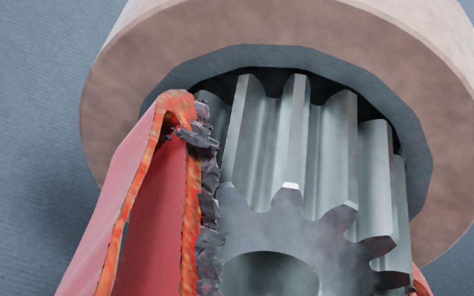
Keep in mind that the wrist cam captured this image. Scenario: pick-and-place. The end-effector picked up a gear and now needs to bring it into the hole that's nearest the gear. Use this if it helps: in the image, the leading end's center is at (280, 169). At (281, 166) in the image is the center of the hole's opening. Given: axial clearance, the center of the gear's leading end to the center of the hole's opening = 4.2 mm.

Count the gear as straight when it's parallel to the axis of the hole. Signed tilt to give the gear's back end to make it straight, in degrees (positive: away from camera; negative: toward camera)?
+2°

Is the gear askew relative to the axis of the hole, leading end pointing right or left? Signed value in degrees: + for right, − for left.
-4

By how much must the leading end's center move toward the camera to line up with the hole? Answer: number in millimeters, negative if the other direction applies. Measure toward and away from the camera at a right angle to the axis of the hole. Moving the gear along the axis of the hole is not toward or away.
-3

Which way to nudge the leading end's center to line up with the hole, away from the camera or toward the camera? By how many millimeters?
away, 3 mm
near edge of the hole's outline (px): (301, 69)
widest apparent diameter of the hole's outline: 249 px
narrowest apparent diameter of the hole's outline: 179 px
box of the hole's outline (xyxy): [158, 66, 407, 248]
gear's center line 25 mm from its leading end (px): (268, 285)
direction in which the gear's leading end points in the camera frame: [0.05, -0.62, 0.78]
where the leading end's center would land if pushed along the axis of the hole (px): (283, 153)
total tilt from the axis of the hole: 4 degrees
